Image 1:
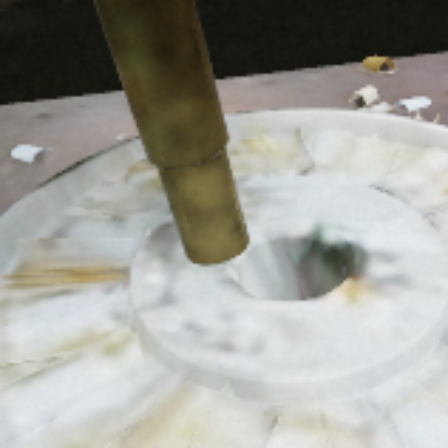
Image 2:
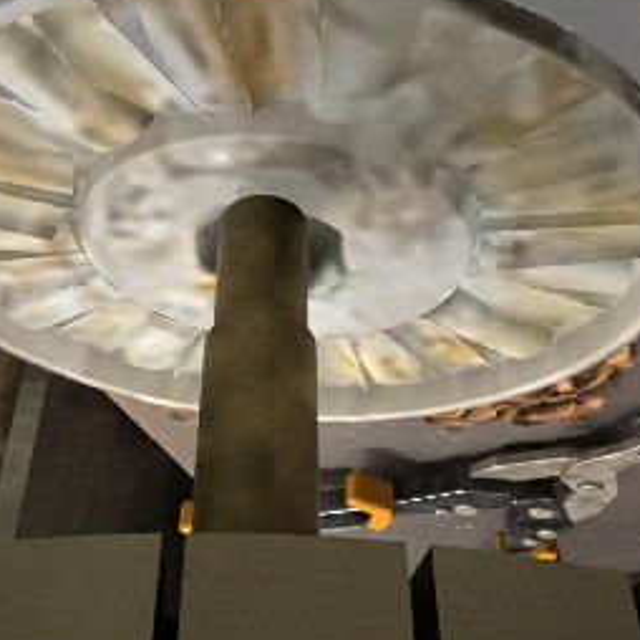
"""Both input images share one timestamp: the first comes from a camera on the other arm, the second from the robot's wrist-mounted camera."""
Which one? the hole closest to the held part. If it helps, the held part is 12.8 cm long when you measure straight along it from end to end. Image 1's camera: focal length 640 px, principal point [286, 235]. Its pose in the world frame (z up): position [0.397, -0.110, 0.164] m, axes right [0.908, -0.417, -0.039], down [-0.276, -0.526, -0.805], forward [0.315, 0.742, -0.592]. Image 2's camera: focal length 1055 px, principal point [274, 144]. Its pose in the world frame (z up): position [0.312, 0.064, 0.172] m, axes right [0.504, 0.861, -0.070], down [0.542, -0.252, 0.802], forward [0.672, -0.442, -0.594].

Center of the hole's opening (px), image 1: [290, 257]
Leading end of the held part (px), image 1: [217, 247]
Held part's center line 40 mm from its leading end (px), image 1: [159, 49]
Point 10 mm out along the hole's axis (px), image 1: [288, 216]
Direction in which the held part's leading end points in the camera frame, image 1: [0.19, 0.83, 0.52]
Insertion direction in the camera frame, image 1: [0.04, 0.80, 0.59]
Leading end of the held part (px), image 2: [263, 223]
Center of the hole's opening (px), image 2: [274, 253]
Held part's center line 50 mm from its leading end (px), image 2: [255, 546]
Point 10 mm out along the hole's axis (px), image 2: [269, 308]
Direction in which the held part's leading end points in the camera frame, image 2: [0.01, -0.70, 0.71]
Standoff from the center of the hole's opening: 3.2 mm
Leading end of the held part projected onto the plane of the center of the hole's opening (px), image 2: [265, 205]
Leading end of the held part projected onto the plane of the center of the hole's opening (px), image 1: [219, 259]
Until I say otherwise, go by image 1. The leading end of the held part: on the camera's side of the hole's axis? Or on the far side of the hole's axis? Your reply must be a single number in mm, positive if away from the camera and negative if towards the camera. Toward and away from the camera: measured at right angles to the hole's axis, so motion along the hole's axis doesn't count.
1.4
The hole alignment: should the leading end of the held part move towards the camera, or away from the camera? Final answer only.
Towards
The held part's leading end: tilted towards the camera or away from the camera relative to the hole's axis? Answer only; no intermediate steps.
Towards
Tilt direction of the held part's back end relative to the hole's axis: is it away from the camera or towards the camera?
Away
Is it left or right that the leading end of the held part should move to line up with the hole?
Right
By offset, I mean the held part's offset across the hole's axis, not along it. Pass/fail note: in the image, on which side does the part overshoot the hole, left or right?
Left
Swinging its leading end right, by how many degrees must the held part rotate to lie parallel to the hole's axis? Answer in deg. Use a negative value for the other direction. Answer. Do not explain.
-8
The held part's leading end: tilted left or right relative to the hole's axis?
Right
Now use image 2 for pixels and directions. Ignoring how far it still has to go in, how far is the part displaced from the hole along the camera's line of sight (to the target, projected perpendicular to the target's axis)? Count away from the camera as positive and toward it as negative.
-14.2 mm
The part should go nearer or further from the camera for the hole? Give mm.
Further, 14.2 mm.
